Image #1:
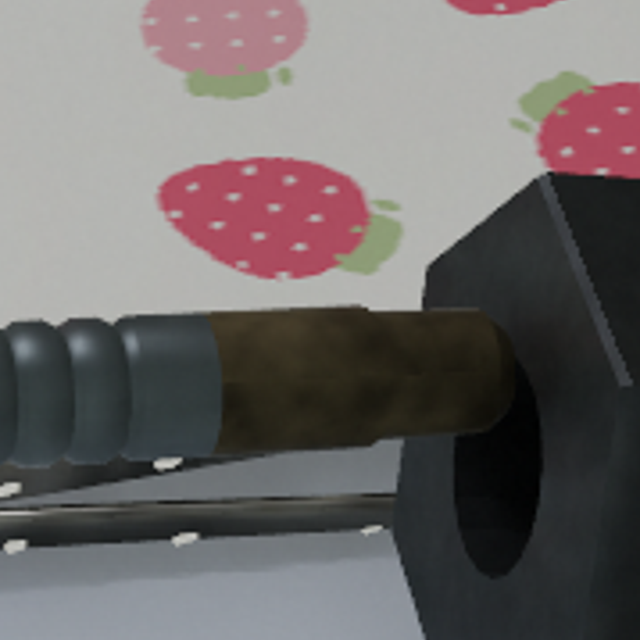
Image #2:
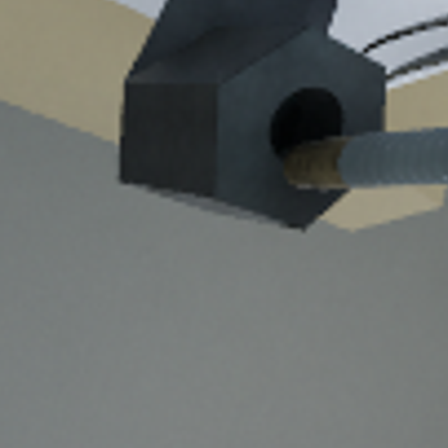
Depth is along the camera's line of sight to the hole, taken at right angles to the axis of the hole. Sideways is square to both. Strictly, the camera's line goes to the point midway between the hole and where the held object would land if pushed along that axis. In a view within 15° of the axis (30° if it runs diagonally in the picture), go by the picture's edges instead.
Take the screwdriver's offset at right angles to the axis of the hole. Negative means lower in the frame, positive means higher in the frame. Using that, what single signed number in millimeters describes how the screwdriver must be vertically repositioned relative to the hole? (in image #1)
-5.6 mm

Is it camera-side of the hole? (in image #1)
Yes.

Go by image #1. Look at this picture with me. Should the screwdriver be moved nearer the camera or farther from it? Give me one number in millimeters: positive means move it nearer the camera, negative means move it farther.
-3.3 mm

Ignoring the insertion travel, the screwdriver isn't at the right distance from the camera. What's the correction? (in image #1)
Move it farther from the camera.

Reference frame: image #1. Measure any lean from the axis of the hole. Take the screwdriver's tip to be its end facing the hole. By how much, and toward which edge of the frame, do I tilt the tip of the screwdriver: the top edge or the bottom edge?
5° toward the bottom edge

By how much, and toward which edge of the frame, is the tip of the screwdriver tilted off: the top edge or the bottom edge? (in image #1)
5° toward the top edge

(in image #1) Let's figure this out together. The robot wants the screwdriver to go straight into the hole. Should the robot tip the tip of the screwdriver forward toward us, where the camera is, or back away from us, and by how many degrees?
Back away from us, 2 degrees.
